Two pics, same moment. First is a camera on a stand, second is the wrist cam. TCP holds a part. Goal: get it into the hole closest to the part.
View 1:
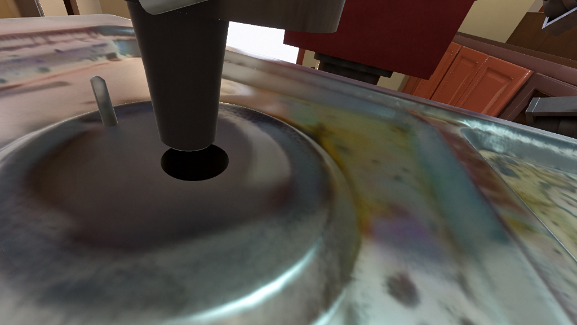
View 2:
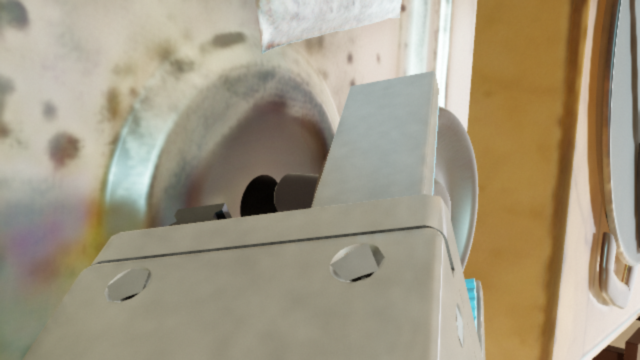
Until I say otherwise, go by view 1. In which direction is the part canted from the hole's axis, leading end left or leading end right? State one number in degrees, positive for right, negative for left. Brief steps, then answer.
Leading end at [188, 137]
30 mm back along its center line: [182, 17]
If it were straight, that would be at [180, 17]
The difference has a component of 2.4 px right
At about 5.32 px/mm, that's 2.4 / 5.32 = 0.5 mm
Its tail end leans asin(0.5 / 30) = 1° that way, so its leading end points left
Final answer: -1

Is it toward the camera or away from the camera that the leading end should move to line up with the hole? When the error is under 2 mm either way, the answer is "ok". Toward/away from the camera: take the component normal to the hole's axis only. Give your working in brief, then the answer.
View 1: leading end at [188, 137], hole at [196, 159]
View 2: leading end at [287, 194], hole at [261, 205]
Let g be the gap along the axis, d the offset away from view 1's camera, and s the offset to the right in view 1
s ≈ -1.8 mm
In view 1 it looks 6.3 mm out along the axis: 0.79 g + 0.62 d + 0.01 s = 6.3
In view 2 it looks -4.9 mm across the axis (down is positive): 0.73 d + 0.68 s = -4.9
Solving: g = 11.9 mm, d = -5.0 mm
Final answer: away

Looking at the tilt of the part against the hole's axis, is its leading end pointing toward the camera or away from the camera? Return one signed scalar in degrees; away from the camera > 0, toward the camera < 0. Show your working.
Leading end at [188, 137]
30 mm back along its center line: [182, 17]
If it were straight, that would be at [180, 17]
The difference has a component of 0.1 px away from the camera
At about 0.83 px/mm, that's 0.1 / 0.83 = 0.1 mm
Its tail end leans asin(0.1 / 30) = 0° that way
Final answer: 0

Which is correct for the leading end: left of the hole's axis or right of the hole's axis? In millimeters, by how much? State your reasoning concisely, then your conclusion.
Leading end at [188, 137], hole at [196, 159]
Gap along the axis ≈ 12.0 mm
Pushed straight in, it lands at [191, 169]
Its miss has a component of 5.8 px left
Scale that way ≈ 3.3 px/mm
Offset = 5.8 / 3.3 = 1.8 mm
Final answer: left, 1.8 mm
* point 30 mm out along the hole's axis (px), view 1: [191, 68]
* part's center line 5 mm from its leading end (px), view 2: [299, 196]
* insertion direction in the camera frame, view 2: [-0.80, -0.11, 0.60]
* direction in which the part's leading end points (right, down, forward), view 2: [-0.79, -0.12, 0.60]
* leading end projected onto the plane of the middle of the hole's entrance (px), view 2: [260, 190]
